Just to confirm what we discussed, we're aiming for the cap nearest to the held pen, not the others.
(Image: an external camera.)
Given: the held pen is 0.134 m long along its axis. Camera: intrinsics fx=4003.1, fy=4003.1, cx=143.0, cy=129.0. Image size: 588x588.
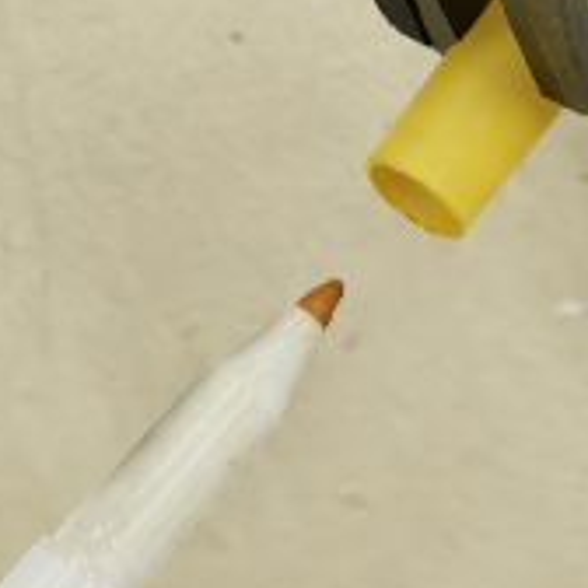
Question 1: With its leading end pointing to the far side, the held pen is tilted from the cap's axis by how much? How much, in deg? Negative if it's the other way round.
-2
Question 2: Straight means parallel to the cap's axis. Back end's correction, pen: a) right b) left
a
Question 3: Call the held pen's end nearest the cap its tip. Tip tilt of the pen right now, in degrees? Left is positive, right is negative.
-3°
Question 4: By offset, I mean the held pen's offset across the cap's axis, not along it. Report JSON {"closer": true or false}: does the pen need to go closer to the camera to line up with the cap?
{"closer": false}
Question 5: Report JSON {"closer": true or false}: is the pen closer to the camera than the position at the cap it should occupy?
{"closer": true}
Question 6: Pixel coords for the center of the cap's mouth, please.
(413, 200)
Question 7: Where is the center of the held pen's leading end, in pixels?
(340, 281)
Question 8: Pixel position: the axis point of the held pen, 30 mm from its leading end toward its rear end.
(115, 541)
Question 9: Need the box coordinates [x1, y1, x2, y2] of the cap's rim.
[370, 165, 457, 234]
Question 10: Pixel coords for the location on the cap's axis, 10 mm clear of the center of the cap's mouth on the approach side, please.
(346, 287)
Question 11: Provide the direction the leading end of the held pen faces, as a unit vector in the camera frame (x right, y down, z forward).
[0.65, -0.72, 0.25]
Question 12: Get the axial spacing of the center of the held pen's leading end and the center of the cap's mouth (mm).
10 mm
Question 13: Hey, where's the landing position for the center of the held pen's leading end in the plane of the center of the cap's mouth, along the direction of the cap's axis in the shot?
(410, 190)
